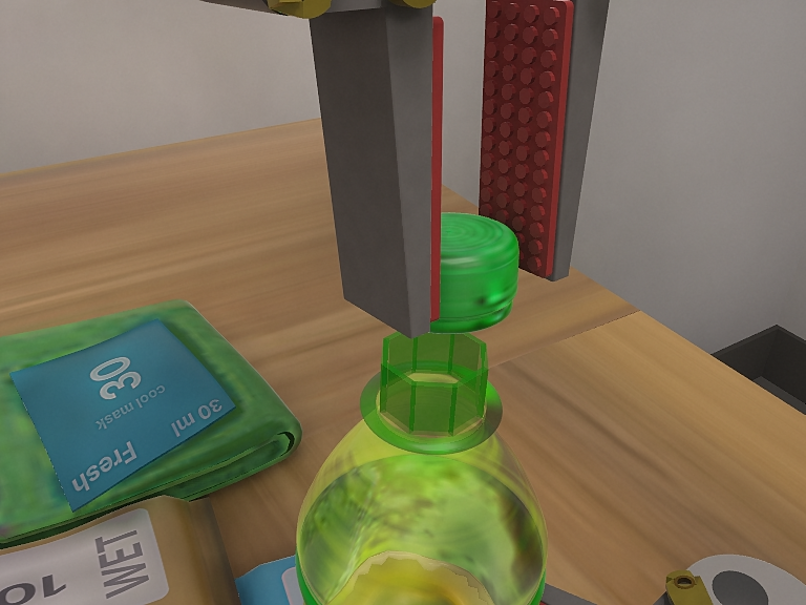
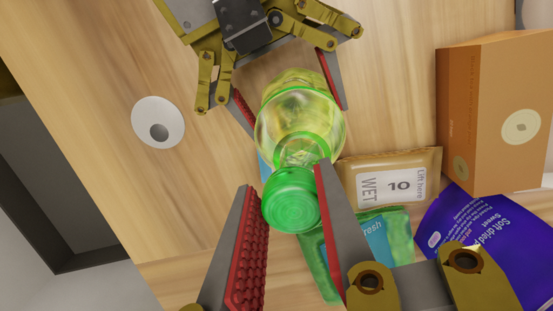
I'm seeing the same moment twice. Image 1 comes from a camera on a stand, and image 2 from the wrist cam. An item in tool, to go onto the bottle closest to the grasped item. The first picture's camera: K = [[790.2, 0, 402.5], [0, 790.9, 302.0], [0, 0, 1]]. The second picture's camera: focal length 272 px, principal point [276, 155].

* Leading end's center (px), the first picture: [448, 304]
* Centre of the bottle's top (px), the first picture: [434, 353]
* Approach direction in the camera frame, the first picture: [-0.04, 0.84, 0.54]
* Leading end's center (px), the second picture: [293, 189]
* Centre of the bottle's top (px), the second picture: [303, 169]
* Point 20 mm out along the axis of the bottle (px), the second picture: [305, 189]
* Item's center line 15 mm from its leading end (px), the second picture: [294, 209]
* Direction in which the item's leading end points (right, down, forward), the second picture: [0.02, -0.51, 0.86]
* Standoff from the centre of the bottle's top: 7 mm
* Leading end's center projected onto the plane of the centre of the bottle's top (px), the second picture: [292, 182]
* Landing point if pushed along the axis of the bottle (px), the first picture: [446, 331]

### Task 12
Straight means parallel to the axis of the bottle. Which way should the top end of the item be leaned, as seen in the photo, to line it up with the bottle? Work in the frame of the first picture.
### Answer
Right

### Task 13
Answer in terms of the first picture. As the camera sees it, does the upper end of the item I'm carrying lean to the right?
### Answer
No

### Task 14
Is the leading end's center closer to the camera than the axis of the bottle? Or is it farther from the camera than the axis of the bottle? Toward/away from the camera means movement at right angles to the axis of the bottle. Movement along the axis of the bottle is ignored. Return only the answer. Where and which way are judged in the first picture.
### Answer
Farther

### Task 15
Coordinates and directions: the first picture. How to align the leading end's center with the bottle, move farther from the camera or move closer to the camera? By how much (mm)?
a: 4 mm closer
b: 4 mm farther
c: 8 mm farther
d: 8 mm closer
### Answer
d

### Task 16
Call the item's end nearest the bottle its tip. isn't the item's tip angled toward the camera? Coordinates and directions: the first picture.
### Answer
yes

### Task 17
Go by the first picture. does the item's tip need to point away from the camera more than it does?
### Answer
yes

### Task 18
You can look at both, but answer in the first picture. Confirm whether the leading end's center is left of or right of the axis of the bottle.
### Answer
Right

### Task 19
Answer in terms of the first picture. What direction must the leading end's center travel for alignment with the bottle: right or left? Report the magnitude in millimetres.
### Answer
Left, 2 mm

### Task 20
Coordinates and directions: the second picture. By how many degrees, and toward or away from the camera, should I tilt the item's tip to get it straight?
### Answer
8 degrees, away from the camera.

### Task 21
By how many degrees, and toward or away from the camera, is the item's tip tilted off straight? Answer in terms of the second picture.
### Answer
8 degrees, toward the camera.
